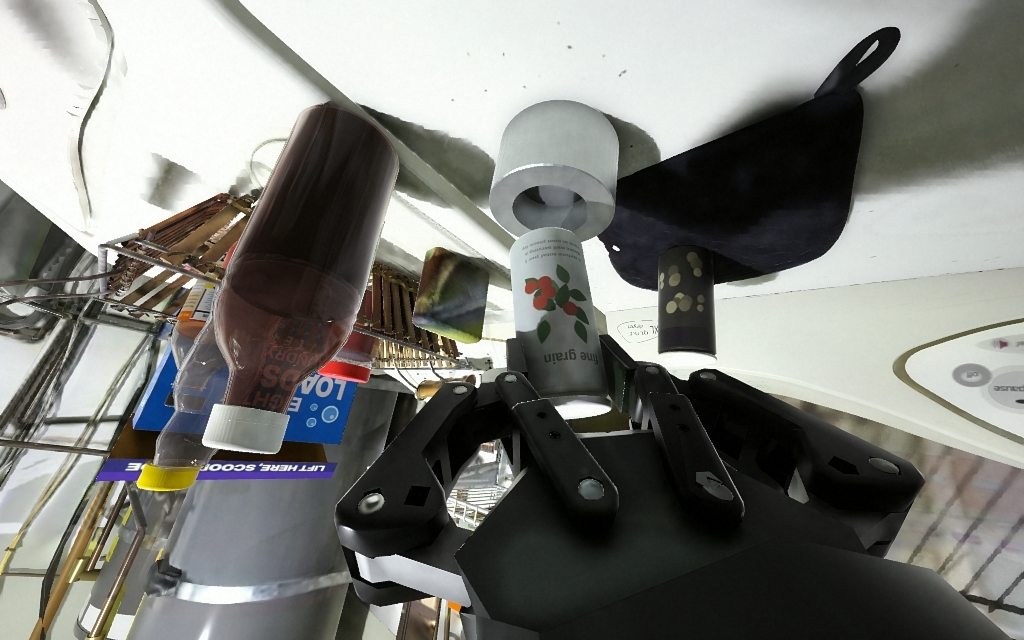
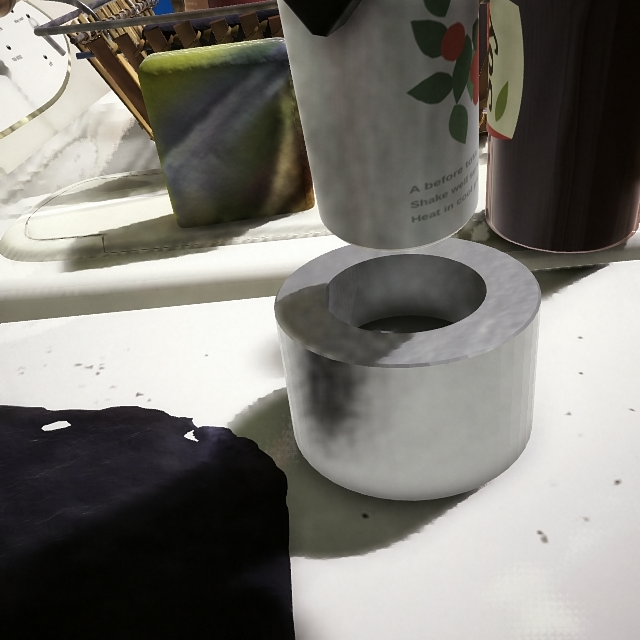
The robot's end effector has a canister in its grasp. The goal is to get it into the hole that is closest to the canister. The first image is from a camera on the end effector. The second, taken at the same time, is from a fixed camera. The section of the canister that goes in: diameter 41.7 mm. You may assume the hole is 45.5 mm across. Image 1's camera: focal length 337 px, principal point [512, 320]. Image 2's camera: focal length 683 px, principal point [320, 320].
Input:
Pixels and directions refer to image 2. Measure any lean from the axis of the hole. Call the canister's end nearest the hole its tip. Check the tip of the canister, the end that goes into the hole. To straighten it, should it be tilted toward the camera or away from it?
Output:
Toward the camera
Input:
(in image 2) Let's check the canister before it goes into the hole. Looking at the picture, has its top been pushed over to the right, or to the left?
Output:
Left
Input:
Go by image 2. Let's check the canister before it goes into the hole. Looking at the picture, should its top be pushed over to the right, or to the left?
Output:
Right
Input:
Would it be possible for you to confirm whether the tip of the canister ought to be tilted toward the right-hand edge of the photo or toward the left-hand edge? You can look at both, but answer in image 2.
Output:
It ought to be tilted toward the left-hand edge.
